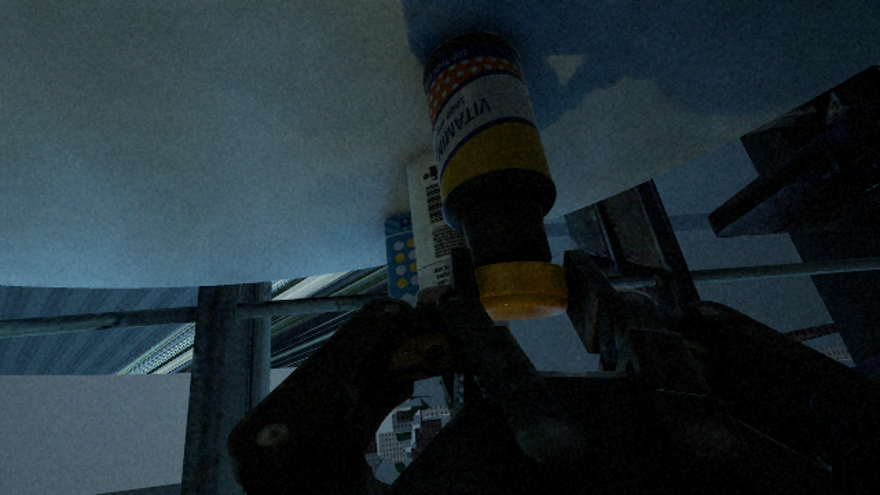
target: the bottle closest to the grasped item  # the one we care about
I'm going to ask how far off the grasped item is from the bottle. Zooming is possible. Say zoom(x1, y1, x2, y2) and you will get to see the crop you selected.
zoom(440, 220, 620, 400)
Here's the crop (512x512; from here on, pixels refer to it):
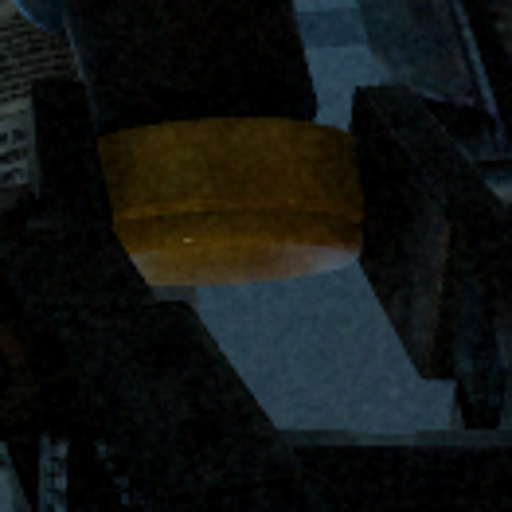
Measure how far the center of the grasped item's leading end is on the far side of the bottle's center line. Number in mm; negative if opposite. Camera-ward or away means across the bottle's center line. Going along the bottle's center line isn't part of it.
0
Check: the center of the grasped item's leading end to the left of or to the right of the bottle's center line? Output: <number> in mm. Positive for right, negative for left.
0
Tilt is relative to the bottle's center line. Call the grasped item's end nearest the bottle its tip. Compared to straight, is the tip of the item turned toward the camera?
Yes
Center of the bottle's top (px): x=204, y=131
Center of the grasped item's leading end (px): x=207, y=156
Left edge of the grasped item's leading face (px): x=63, y=167
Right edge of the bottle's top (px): x=320, y=108
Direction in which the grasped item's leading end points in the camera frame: [-0.03, -0.96, 0.29]
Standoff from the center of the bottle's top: 4 mm
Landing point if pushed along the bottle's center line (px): x=201, y=131
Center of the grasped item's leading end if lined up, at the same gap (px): x=209, y=155
